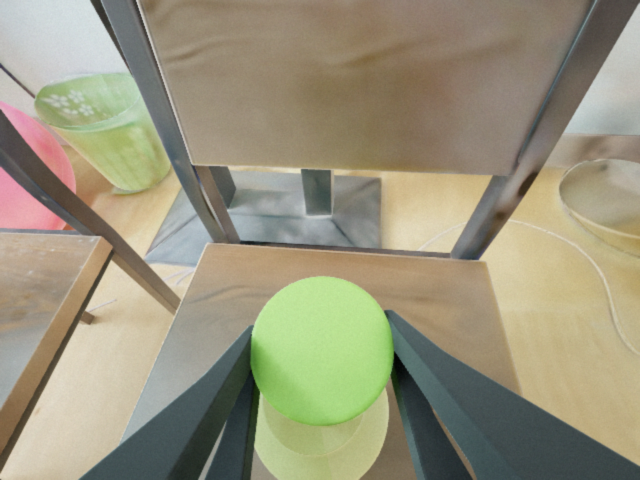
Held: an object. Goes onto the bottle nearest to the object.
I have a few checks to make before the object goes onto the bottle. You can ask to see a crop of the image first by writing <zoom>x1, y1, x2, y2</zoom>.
<zoom>150, 160, 470, 480</zoom>
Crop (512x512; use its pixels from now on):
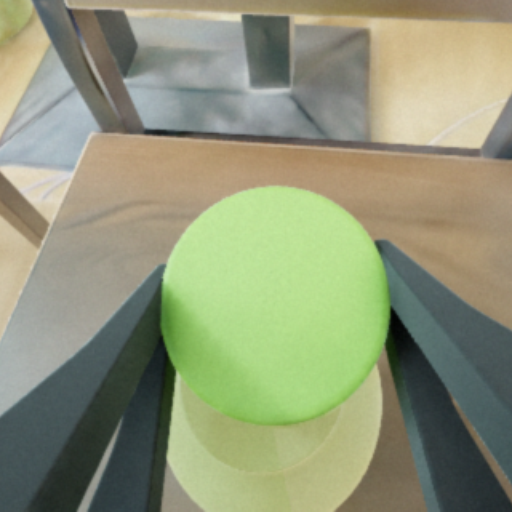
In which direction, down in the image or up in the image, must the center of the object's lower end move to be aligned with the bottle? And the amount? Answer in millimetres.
11 mm down
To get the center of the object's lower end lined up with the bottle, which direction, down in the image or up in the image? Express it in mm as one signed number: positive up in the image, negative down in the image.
-11
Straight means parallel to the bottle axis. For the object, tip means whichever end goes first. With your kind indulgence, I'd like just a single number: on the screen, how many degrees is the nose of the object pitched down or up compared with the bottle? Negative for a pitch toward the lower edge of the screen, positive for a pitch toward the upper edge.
+1.8°
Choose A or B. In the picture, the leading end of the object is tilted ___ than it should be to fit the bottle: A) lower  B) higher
B
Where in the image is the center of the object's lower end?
[278, 312]
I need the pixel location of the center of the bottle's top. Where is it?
[261, 369]
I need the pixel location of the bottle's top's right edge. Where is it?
[346, 368]
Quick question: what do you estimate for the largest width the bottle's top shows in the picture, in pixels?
191
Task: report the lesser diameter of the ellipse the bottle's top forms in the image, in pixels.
169
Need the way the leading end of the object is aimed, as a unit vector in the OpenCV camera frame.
[0.06, 0.55, 0.83]
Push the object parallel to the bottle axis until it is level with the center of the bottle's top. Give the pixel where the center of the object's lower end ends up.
[279, 319]
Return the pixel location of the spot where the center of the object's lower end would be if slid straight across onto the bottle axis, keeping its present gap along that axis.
[259, 364]
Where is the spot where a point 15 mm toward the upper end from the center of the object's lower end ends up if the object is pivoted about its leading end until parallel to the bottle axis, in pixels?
[275, 295]
